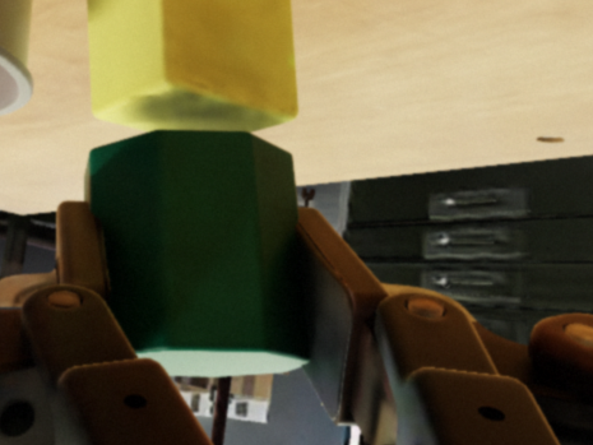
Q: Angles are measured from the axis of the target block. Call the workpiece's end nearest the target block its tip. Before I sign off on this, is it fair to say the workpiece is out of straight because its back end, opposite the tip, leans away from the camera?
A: No

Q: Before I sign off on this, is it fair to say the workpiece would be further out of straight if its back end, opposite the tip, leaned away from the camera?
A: No

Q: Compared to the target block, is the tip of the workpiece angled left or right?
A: Left.

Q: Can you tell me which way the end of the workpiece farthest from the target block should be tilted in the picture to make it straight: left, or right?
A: Left

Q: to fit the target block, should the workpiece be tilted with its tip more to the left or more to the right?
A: right
